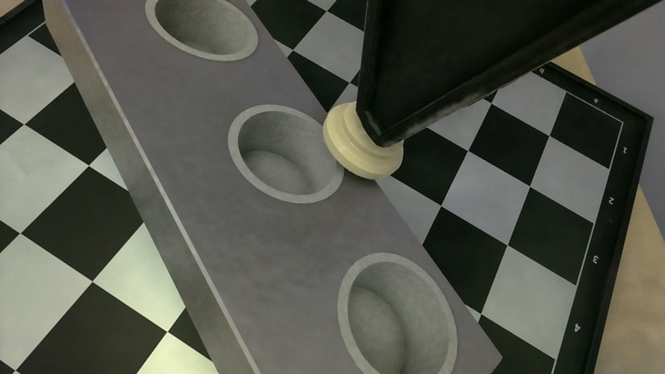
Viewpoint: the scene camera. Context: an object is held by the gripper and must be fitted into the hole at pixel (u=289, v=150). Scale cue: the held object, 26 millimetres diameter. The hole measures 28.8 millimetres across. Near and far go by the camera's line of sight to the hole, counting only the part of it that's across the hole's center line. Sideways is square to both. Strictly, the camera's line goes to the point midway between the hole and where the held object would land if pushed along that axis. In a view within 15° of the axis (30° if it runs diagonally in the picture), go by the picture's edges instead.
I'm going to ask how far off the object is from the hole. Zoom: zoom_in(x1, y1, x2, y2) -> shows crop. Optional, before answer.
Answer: zoom_in(190, 30, 520, 360)
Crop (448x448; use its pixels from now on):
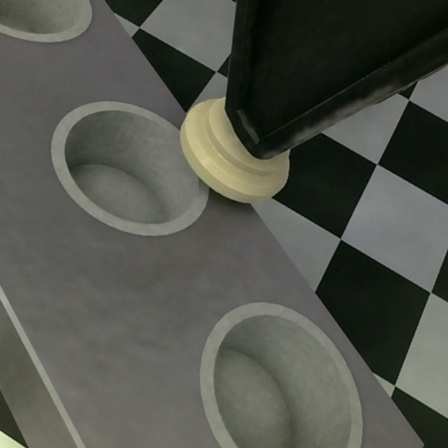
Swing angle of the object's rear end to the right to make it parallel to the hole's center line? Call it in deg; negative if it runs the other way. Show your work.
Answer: Leading end at [231, 155]
10 mm back along its center line: [256, 125]
If it were straight, that would be at [254, 125]
The difference has a component of 1.4 px to the right
At about 4.82 px/mm, that's 1.4 / 4.82 = 0.3 mm
Its rear end leans asin(0.3 / 10) = 2° that way, so its leading end points to the left
Answer: -2
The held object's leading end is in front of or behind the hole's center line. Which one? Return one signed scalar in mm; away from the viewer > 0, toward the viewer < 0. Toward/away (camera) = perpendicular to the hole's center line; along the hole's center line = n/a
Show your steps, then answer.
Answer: Leading end at [231, 155], hole at [135, 163]
Gap along the axis ≈ 3.9 mm
Pushed straight in, it lands at [222, 166]
Its miss has a component of 48.0 px away from the viewer
Scale that way ≈ 3.18 px/mm
Offset = 48.0 / 3.18 = 15.1 mm
Answer: 15.1
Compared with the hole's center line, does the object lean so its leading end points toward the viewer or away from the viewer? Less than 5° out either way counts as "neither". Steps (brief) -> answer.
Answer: If it were straight, the object would be seen about 51° from end-on
It's seen about 53° from end-on
Its rear end leans 53 - 51 = 2° away from the viewer, so its leading end points toward the viewer
Answer: neither
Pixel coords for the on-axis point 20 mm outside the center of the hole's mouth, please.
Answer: [175, 94]
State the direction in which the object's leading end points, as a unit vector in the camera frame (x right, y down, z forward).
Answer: [-0.46, 0.53, 0.71]
